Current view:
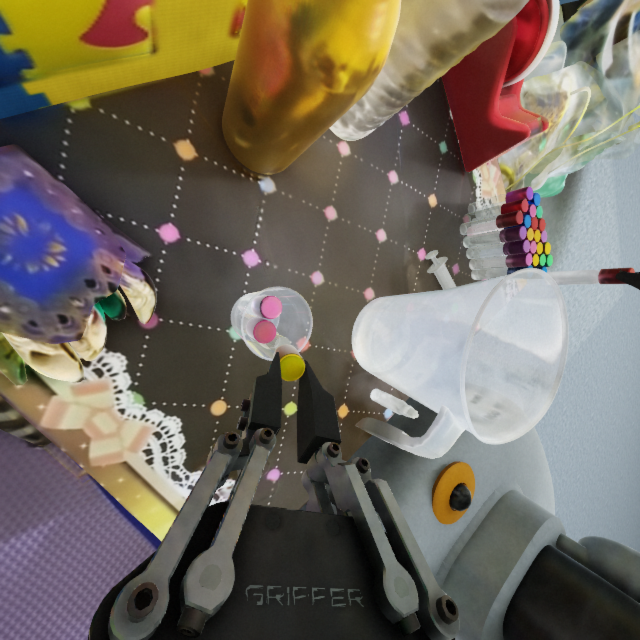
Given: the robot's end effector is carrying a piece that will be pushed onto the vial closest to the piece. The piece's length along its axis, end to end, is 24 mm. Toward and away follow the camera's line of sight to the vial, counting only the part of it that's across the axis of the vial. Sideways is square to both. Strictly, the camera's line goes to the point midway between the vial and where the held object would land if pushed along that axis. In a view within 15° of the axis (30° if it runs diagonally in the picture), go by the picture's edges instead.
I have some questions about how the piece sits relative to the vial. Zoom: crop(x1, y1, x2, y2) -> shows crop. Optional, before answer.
crop(220, 310, 320, 410)
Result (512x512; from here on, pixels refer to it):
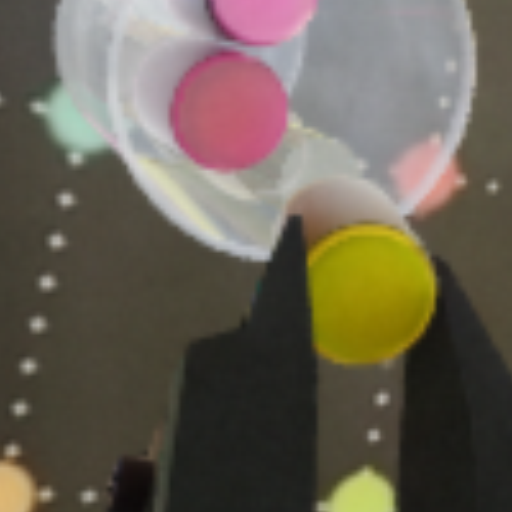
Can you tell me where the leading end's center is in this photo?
[337, 240]
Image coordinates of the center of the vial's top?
[320, 181]
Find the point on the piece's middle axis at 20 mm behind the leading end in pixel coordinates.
[361, 287]
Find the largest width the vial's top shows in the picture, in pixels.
89 px
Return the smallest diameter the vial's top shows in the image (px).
80 px
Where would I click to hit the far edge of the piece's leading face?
[393, 271]
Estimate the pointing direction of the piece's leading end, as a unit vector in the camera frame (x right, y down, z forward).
[-0.25, -0.14, 0.96]
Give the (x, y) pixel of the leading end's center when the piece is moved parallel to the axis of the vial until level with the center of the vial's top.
[281, 208]
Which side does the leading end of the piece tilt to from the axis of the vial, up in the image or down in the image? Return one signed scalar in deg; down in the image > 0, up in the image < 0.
-9
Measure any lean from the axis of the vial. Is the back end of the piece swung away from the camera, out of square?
No
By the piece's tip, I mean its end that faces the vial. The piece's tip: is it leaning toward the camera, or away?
away
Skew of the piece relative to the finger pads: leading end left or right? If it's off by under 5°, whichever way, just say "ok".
ok
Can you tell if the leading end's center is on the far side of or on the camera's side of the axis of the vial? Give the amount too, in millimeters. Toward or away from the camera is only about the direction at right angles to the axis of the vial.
camera's side, 3.3 mm
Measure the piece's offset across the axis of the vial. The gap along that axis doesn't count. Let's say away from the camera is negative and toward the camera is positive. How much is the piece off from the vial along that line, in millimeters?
+3.3 mm
